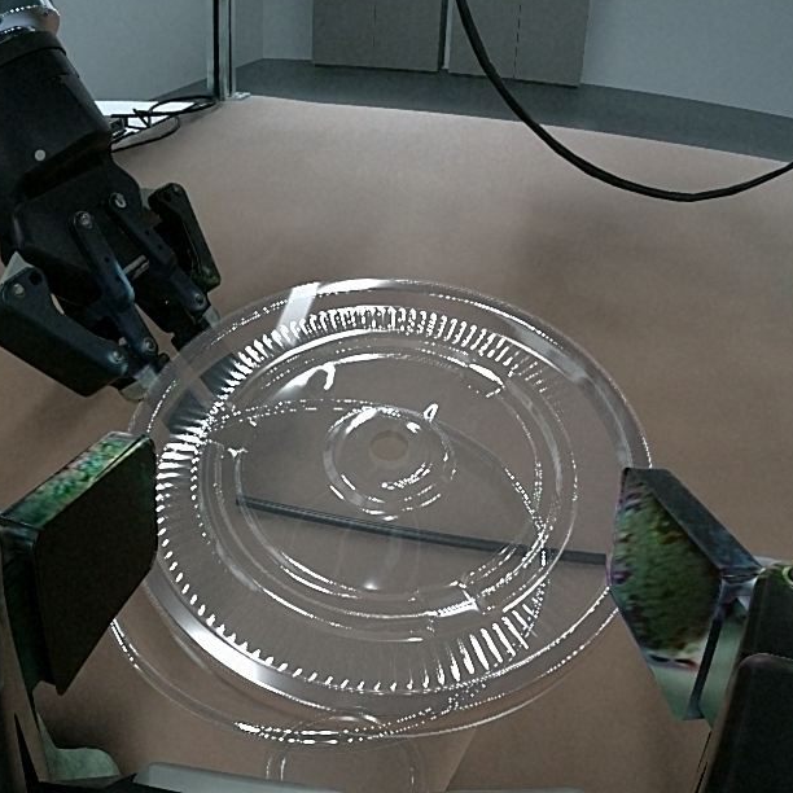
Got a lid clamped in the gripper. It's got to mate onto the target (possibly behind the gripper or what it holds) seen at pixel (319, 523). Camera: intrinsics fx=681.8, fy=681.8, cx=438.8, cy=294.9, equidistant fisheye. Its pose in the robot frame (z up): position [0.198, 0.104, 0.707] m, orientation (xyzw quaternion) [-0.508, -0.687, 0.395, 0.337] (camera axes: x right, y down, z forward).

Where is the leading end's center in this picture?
(387, 481)
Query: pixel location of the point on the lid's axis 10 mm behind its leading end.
(389, 449)
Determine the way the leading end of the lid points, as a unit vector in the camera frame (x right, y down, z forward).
[-0.08, 0.77, 0.63]
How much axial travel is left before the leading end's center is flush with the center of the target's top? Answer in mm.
15 mm
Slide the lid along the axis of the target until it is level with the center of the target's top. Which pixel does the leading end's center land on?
(386, 532)
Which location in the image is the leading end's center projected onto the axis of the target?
(315, 472)
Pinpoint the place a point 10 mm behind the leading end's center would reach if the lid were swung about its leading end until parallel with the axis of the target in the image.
(388, 442)
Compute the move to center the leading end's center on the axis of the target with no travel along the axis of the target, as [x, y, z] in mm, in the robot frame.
[2.5, -14.1, 0.0]
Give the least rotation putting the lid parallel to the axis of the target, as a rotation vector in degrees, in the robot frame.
[4, -11, 0]
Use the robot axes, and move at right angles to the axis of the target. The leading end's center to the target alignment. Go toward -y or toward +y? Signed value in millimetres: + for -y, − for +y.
+14
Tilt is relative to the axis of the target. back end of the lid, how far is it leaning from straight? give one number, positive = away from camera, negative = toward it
-12°
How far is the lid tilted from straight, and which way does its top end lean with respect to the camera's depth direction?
12 degrees, top end toward the camera
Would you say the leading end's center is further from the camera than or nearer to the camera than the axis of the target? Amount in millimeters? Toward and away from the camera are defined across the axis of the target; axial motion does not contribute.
nearer, 3 mm
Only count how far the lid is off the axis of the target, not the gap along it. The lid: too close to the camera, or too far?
Too close
